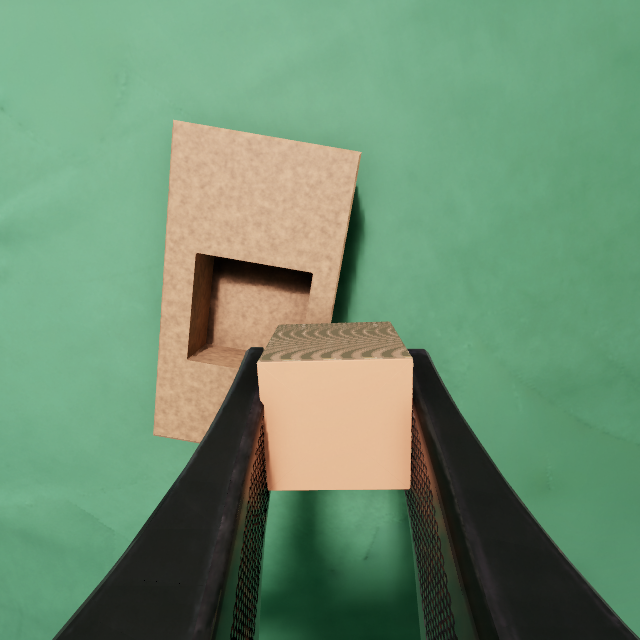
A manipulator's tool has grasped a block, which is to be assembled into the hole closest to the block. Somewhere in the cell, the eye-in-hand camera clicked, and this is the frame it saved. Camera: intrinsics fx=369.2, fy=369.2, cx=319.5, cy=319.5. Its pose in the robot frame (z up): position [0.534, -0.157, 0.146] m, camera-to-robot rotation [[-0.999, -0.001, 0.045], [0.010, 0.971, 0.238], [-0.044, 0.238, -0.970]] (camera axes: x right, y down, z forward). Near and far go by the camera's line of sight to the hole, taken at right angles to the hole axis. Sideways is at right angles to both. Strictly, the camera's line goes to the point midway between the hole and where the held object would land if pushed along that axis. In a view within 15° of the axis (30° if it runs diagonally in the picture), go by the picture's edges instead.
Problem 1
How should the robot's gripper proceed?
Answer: Roll the block 12 degrees clockwise, as seen from its tail end. Move the block 29.9 mm to the left and 1.8 mm toward the viewer. Then guide it straight in.
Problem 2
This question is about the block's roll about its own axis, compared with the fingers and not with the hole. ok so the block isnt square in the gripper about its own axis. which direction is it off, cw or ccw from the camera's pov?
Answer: ccw
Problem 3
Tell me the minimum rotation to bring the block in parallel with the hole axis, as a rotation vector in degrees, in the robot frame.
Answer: [0, 0, 0]
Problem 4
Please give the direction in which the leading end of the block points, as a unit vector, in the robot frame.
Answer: [0.01, 0.00, -1.00]
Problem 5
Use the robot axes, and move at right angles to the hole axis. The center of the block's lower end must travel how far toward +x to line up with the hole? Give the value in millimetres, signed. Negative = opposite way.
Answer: 26.9
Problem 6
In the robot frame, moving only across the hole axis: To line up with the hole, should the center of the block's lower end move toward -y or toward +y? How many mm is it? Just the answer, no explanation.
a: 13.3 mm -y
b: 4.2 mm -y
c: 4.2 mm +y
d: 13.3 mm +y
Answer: a
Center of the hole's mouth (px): x=247, y=318
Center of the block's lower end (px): x=335, y=373
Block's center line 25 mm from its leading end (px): x=336, y=417
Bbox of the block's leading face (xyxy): [277, 320, 390, 421]
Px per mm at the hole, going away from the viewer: 3.1
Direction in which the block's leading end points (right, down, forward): [0.04, -0.24, 0.97]
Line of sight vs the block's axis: 22 degrees
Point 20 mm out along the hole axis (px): x=229, y=336
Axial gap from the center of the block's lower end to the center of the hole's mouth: 11.4 mm
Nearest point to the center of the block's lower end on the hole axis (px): x=238, y=327
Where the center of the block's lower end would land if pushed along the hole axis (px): x=335, y=359
